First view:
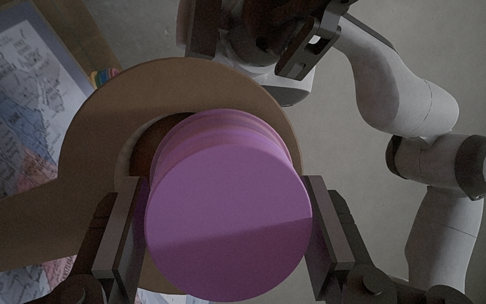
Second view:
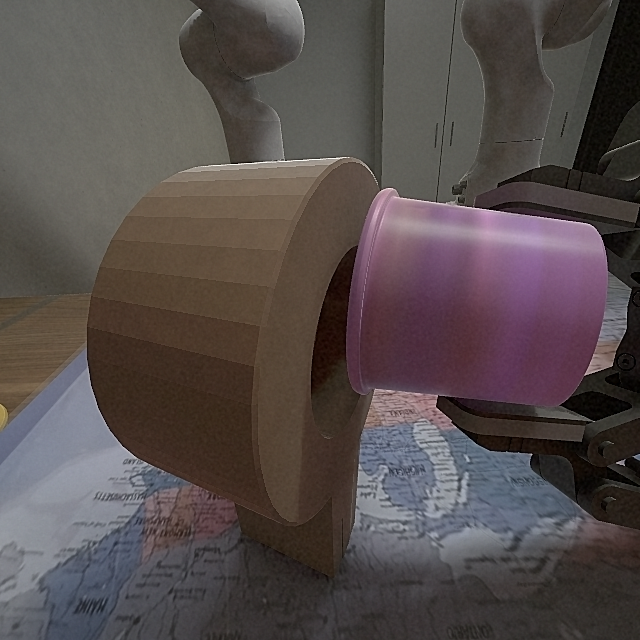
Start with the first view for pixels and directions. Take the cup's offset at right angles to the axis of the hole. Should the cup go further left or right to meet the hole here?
left
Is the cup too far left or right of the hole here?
right
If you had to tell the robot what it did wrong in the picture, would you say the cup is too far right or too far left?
I'd say it's too far right.
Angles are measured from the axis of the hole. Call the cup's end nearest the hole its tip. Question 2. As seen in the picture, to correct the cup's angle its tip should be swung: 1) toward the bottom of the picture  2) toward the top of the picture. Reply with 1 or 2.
1
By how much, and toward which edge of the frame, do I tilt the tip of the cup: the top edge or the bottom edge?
3° toward the bottom edge
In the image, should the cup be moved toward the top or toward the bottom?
Bottom
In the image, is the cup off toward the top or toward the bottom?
Top
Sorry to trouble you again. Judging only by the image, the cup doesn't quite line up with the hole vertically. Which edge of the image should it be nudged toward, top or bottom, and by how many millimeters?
Bottom, 2 mm
